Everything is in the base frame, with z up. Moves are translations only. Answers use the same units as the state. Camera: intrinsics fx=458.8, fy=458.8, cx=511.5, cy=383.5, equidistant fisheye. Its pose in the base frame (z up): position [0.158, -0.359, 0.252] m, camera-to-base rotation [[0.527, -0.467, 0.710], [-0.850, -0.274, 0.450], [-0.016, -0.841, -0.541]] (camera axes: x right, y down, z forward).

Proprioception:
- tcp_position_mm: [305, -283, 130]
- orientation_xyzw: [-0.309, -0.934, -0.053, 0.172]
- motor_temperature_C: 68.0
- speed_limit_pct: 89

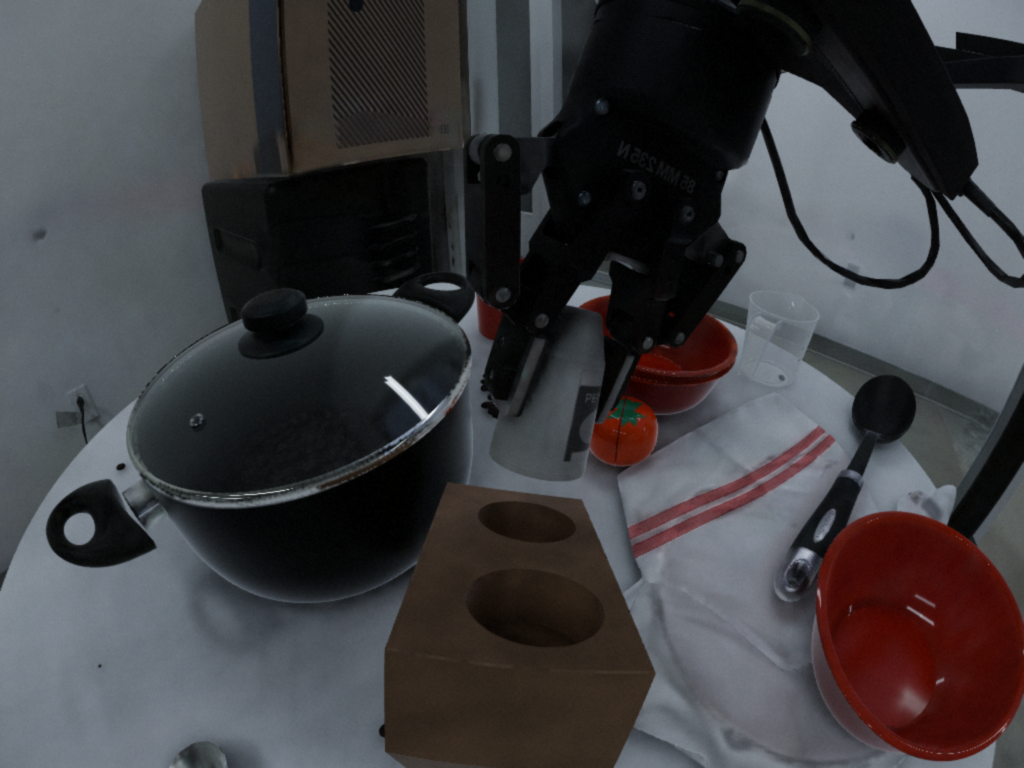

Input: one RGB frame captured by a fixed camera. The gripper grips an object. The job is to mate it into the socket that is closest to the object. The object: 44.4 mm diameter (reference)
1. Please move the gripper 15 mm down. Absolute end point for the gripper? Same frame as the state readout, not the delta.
[305, -283, 115]
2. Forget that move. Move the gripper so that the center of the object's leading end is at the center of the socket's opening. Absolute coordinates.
[292, -286, 104]
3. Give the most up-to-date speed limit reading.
89%
